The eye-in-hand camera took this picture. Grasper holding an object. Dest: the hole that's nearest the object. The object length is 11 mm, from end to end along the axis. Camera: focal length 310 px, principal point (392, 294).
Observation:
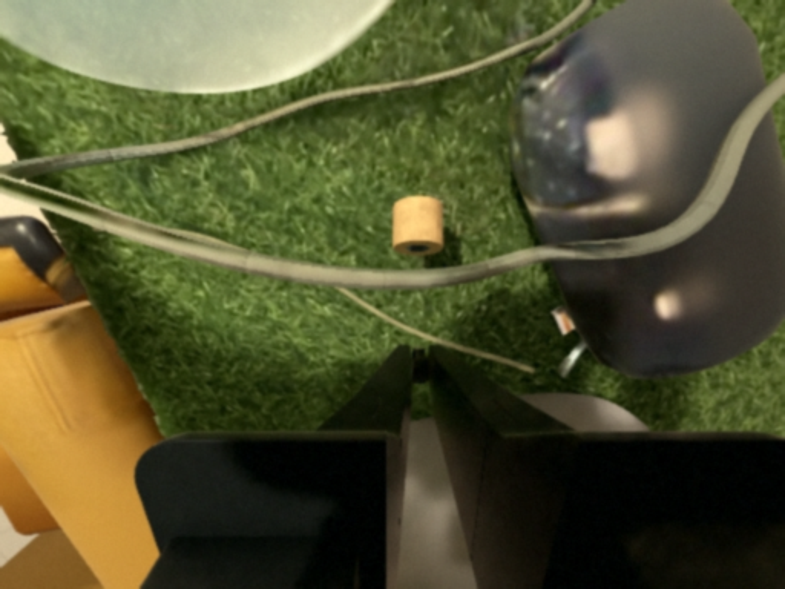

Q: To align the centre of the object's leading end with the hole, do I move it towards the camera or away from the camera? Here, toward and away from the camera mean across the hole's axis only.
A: away
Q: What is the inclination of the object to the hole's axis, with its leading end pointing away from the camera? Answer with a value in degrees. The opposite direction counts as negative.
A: -15
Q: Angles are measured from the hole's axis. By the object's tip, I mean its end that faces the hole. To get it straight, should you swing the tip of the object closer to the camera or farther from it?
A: farther
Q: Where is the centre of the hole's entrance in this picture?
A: (417, 248)
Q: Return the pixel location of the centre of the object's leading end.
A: (418, 347)
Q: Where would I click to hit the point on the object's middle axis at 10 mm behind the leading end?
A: (418, 375)
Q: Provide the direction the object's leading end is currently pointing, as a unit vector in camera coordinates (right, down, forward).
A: [0.01, -0.99, -0.12]
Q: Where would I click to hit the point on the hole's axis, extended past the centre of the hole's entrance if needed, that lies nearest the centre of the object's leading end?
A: (417, 347)
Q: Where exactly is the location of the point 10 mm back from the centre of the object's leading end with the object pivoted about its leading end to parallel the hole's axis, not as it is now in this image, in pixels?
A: (418, 377)
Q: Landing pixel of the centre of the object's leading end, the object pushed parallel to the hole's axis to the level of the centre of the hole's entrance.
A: (419, 245)
